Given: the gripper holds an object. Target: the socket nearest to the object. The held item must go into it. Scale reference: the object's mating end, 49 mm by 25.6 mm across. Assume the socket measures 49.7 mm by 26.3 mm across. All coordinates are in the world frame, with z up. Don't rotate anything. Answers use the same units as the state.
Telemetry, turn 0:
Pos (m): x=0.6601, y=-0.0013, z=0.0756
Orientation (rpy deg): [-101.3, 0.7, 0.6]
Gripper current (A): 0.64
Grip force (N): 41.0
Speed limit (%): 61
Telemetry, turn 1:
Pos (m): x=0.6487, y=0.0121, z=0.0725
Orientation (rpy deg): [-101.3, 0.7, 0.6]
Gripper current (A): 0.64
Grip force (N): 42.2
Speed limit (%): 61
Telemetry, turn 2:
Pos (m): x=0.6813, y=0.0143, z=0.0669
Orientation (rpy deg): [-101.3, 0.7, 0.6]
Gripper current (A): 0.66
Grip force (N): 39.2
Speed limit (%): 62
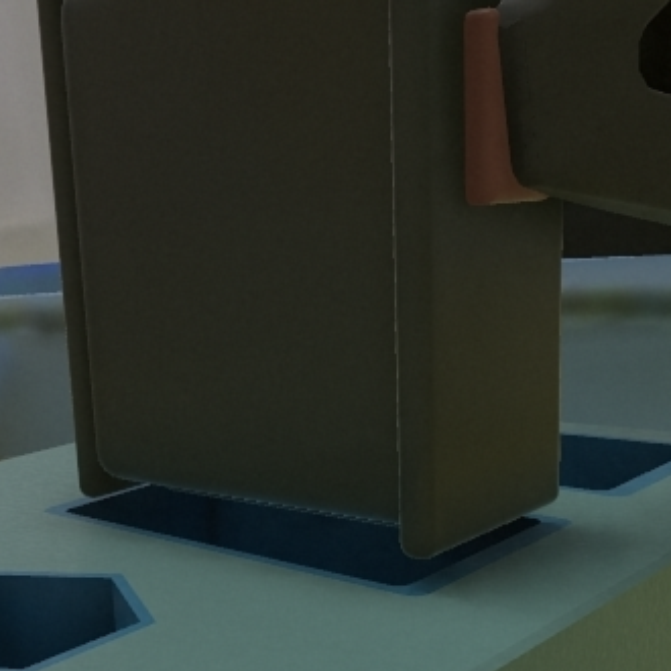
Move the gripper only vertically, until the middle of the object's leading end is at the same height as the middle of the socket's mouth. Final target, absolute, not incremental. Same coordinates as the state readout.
x=0.6813, y=0.0143, z=0.0658
